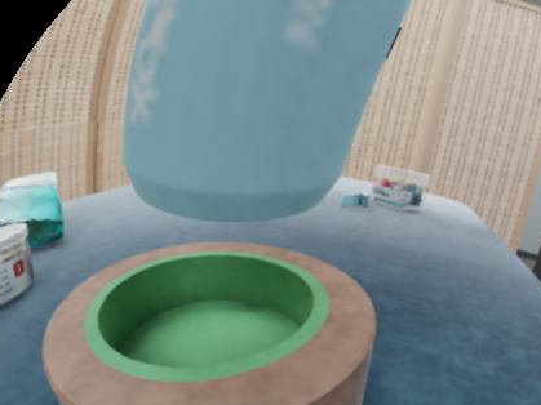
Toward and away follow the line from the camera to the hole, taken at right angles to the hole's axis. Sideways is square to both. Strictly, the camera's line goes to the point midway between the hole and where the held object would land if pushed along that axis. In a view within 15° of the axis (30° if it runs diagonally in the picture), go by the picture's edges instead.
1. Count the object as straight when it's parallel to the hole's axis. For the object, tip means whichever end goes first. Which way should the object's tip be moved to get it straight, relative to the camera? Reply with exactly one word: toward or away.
toward

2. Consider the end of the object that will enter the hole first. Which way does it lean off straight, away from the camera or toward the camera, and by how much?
Away from the camera, 15°

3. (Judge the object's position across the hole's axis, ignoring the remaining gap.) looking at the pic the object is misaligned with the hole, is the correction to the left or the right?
to the left

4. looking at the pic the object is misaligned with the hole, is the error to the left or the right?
to the right

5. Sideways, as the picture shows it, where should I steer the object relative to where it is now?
Further left

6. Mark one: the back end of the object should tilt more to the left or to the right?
left

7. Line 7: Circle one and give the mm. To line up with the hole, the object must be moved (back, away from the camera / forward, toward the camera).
Forward, toward the camera, 4 mm

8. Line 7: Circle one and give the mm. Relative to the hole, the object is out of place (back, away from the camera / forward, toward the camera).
Back, away from the camera, 4 mm
